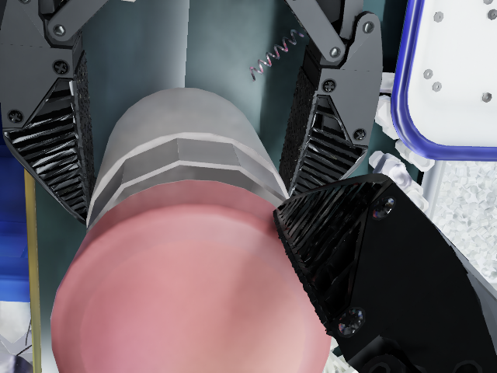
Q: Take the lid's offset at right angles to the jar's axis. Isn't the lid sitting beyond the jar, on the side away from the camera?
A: Yes
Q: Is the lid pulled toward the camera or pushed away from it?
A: pushed
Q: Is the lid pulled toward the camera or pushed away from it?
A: pushed
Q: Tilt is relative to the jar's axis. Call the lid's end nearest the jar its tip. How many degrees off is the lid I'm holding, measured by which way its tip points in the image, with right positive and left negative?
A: 3°
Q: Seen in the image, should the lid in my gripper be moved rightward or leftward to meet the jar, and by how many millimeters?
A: Rightward, 1.2 mm
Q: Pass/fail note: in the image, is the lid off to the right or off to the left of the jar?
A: Off to the left
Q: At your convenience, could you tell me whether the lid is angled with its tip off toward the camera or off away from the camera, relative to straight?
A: Away
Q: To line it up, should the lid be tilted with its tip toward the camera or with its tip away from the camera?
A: Tilt it 5° with its tip toward the camera.
